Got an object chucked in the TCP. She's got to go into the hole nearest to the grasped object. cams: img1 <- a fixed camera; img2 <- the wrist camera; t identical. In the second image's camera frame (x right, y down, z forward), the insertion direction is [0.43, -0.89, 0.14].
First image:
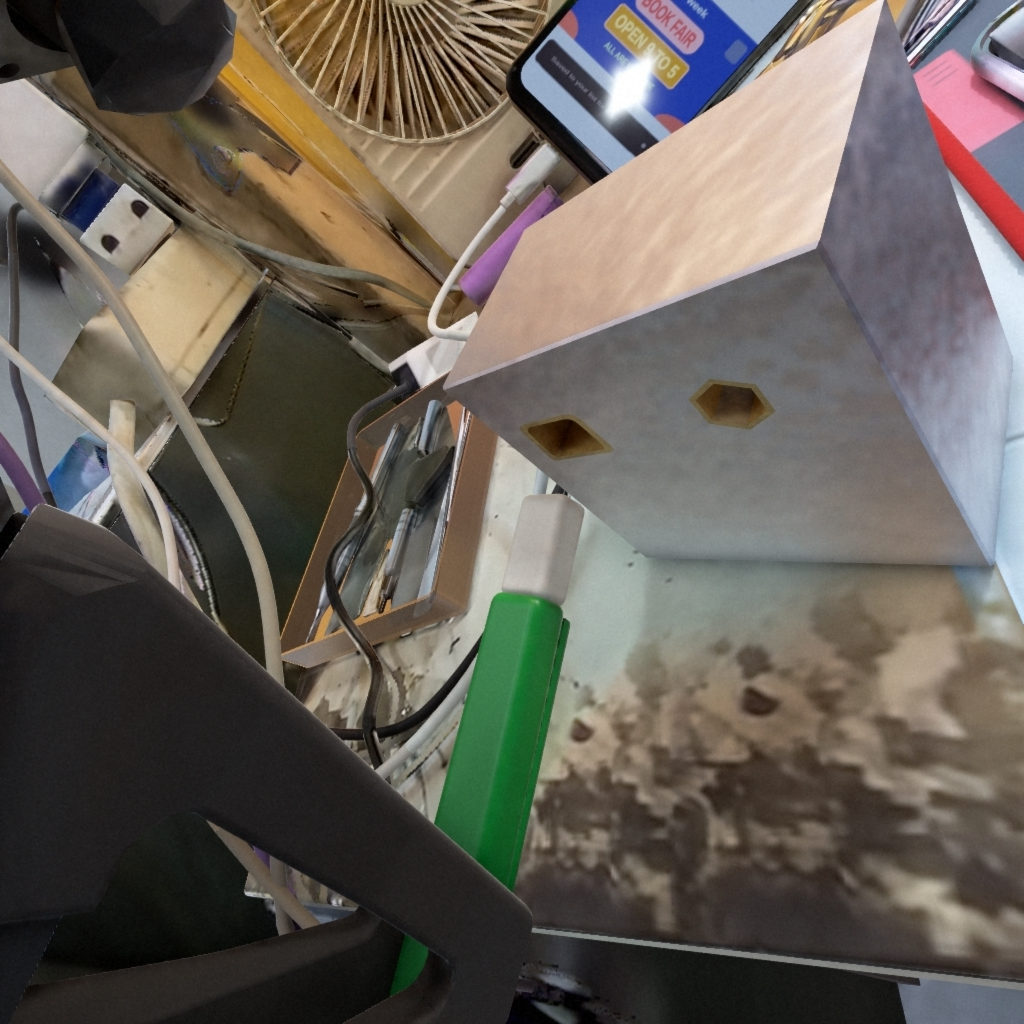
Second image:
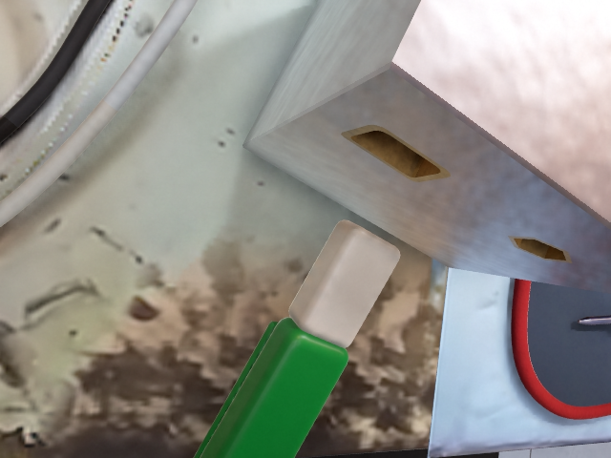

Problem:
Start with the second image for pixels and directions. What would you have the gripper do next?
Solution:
Tilt the object's back end 4.6° right and 9.7° to the near side, pivoting on its leading end. Turn it 6.1° counterclockwise, as seen from its back end. Move the object 2 mm left and 2 mm to the near side. Then guide it straight in.
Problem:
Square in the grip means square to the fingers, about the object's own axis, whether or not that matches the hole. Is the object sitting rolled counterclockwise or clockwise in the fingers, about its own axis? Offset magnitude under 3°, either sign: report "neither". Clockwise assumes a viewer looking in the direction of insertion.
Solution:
Clockwise
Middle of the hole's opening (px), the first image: [563, 438]
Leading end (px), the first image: [554, 499]
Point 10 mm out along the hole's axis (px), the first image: [543, 486]
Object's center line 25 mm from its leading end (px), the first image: [520, 647]
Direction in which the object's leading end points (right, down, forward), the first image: [0.24, -0.94, 0.24]
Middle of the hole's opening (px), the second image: [396, 155]
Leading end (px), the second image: [372, 233]
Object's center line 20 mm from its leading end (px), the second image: [307, 347]
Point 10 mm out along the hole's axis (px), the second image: [368, 214]
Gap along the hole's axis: 12 mm
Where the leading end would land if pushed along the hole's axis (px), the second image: [404, 164]
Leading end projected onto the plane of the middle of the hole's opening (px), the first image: [578, 440]
